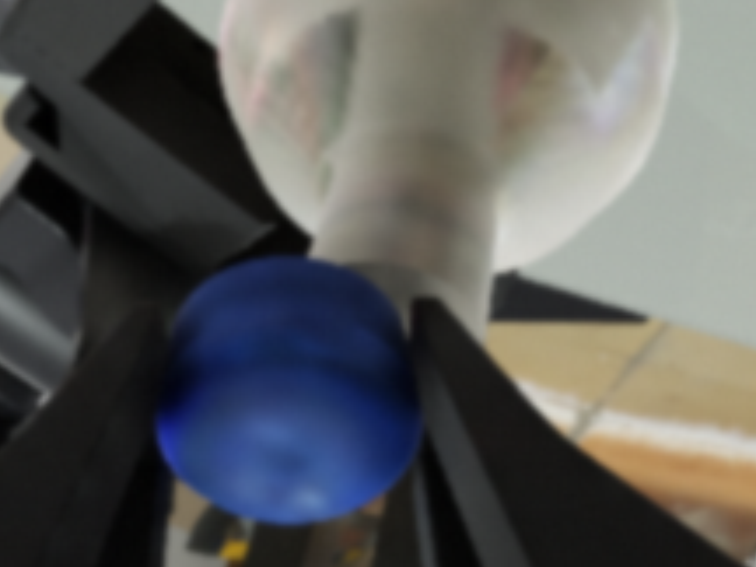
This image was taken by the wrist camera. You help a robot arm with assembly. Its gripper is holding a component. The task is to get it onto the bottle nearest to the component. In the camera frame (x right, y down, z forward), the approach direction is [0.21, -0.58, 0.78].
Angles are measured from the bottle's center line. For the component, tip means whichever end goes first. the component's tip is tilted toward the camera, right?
no

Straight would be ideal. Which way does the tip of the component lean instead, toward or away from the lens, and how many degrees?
Away from the lens, 20°
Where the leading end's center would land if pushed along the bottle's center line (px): [306, 301]
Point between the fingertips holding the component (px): [287, 339]
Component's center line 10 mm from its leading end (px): [289, 412]
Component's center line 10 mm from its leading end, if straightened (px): [266, 427]

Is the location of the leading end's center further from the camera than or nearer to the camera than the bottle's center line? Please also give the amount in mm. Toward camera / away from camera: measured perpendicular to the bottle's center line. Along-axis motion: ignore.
Nearer, 1.0 mm
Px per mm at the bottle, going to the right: 8.0
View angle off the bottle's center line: 52°
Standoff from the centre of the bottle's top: 8.9 mm
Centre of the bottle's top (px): [387, 327]
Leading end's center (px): [288, 358]

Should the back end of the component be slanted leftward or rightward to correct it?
It should be slanted leftward.

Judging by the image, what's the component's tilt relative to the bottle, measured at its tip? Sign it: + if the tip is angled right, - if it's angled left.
-11°
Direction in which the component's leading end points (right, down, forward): [-0.04, -0.33, 0.94]
